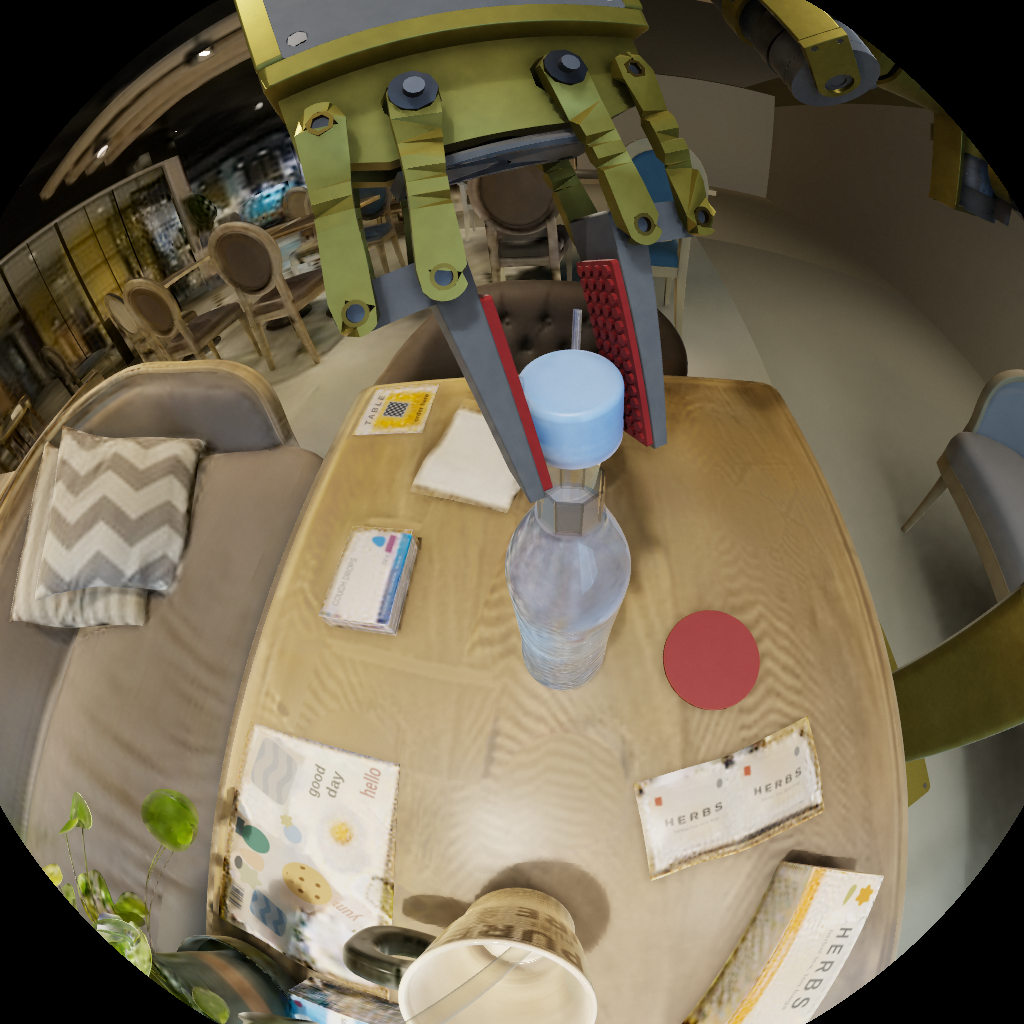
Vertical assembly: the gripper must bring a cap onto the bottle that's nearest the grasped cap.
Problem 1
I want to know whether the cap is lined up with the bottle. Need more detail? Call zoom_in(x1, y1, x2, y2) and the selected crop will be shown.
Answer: zoom_in(460, 340, 660, 540)
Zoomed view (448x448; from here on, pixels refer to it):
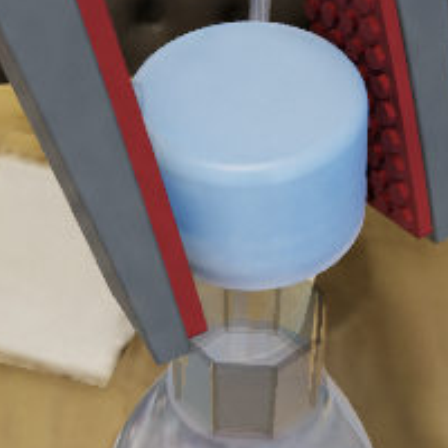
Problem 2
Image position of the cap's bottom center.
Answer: [253, 205]
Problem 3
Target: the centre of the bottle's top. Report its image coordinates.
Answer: [249, 310]
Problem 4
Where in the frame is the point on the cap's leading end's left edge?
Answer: [143, 208]
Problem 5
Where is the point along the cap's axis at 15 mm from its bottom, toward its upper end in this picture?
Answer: [247, 129]
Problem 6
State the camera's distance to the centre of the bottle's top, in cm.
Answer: 14.8 cm
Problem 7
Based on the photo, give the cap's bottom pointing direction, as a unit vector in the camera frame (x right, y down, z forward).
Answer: [0.16, 0.51, 0.84]
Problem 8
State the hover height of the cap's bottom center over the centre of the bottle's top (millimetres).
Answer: 23
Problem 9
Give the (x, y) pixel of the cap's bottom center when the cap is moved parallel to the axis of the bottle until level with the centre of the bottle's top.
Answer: [251, 310]
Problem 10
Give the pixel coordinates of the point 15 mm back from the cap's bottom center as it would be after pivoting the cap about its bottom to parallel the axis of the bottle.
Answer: [254, 121]
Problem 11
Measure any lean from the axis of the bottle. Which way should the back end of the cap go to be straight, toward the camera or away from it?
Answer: Away from the camera, by 6.6°.
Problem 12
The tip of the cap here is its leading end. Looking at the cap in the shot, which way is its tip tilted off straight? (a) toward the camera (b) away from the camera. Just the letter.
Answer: b
